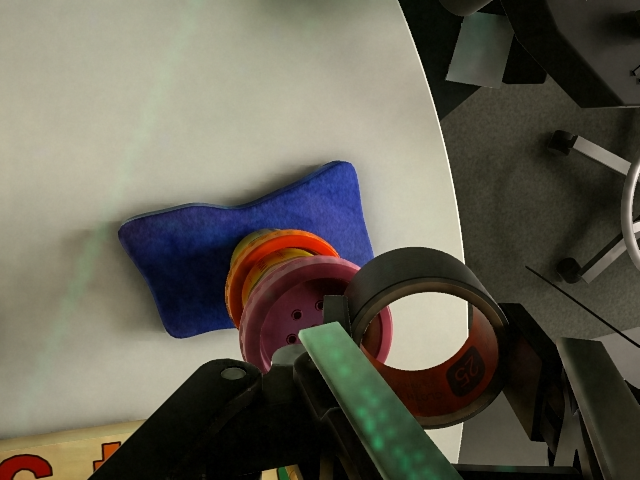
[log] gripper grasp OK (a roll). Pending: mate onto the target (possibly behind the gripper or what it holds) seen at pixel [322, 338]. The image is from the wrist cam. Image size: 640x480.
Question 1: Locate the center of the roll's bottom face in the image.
(413, 316)
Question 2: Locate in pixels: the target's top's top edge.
(322, 263)
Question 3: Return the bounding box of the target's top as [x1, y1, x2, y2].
[246, 264, 393, 409]
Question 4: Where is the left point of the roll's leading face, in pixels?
(338, 314)
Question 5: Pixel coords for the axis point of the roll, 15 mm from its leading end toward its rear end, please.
(421, 338)
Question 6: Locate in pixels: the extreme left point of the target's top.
(244, 346)
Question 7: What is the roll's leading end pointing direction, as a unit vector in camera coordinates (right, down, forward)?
[0.00, -0.28, 0.96]
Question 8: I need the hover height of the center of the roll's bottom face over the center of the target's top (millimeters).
10.4
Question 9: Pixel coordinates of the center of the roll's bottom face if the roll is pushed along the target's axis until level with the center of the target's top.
(400, 306)
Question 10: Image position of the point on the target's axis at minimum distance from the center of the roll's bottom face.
(330, 350)
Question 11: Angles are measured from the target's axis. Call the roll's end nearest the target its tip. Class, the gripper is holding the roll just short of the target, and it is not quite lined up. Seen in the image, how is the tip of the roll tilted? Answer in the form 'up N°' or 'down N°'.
up 6°
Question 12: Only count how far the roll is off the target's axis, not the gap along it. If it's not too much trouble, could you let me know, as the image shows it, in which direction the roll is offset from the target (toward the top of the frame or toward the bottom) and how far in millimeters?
Toward the top of the frame, 8.5 mm
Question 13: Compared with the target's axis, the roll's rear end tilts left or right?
Left
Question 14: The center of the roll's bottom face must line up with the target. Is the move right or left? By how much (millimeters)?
26.8 mm left
